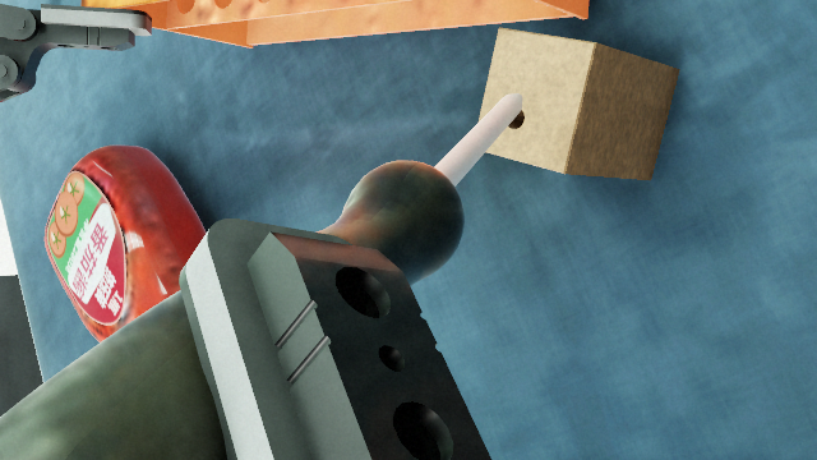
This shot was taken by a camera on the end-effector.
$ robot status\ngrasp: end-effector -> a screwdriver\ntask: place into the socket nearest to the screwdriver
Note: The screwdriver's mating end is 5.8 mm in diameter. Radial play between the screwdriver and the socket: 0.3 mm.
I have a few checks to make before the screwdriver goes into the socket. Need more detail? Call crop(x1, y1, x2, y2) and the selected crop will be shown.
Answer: crop(400, 0, 630, 230)
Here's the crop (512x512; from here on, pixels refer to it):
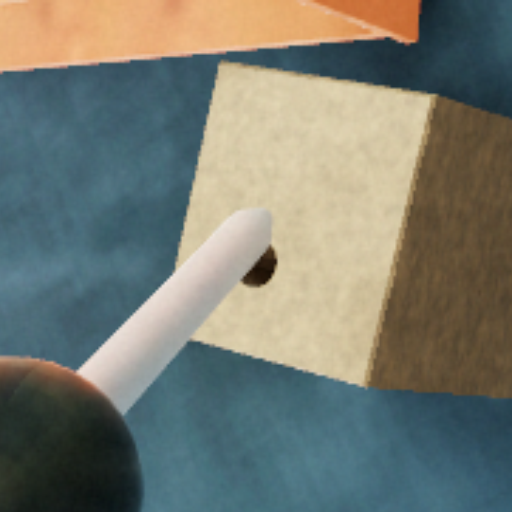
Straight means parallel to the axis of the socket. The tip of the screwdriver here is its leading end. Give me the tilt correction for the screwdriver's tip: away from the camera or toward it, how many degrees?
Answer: Toward the camera, 23°
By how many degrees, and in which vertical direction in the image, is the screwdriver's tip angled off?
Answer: 17° up
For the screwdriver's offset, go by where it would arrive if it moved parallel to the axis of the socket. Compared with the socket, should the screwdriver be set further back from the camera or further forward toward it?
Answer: Further back
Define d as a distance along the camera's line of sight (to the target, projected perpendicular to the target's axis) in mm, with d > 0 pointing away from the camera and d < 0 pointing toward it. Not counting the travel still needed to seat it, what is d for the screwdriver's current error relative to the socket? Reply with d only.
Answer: -8.6
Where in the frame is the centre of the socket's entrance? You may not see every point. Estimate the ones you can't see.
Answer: (255, 263)
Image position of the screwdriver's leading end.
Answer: (262, 218)
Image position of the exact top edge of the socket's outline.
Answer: (260, 238)
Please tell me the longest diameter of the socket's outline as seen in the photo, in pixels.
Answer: 51
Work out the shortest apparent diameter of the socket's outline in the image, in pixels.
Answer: 41
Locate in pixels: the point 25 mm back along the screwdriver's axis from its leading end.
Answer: (208, 276)
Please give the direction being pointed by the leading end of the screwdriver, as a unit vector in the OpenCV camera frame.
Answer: [0.34, -0.38, 0.86]
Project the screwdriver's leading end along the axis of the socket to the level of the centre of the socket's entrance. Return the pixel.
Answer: (320, 229)
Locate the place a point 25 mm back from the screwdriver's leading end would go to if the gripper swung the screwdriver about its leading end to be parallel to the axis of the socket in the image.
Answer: (137, 194)
